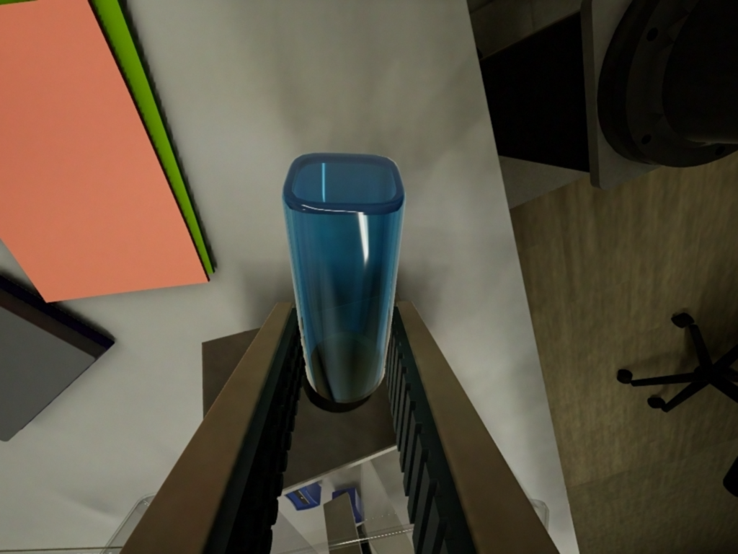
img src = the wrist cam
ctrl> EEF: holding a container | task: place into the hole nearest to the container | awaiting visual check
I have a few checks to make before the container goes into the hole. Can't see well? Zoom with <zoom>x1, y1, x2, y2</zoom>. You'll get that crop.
<zoom>170, 134, 590, 554</zoom>
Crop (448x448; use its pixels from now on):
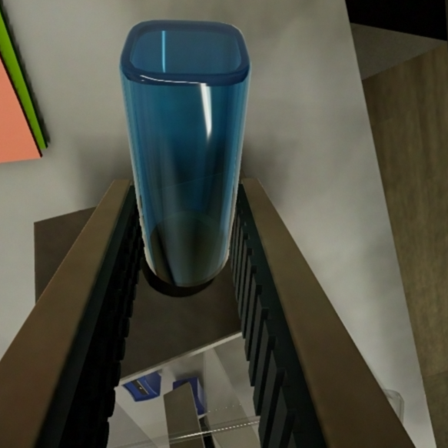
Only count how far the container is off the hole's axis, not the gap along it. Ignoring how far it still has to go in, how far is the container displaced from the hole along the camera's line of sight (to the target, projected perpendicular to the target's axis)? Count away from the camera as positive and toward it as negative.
-3 mm
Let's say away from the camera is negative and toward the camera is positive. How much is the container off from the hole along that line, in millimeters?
+3 mm
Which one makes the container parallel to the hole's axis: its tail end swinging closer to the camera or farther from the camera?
Closer
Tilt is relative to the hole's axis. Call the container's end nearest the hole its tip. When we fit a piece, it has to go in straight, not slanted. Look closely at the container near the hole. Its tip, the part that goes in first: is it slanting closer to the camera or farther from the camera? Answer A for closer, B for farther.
A
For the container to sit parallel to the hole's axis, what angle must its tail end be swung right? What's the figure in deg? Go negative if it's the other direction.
0
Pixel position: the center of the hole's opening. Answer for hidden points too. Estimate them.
[181, 253]
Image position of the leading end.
[187, 243]
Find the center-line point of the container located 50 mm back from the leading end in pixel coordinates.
[186, 110]
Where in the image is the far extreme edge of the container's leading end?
[186, 208]
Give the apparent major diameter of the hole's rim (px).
83 px
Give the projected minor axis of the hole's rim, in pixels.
79 px
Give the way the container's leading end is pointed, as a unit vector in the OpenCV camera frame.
[-0.05, 0.71, 0.71]
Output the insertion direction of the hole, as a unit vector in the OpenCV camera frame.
[-0.07, 0.58, 0.81]
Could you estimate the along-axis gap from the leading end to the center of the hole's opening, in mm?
19 mm
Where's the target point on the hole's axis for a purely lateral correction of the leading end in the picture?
[180, 234]
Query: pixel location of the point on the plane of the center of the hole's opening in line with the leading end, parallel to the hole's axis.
[187, 261]
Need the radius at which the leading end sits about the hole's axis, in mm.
4 mm
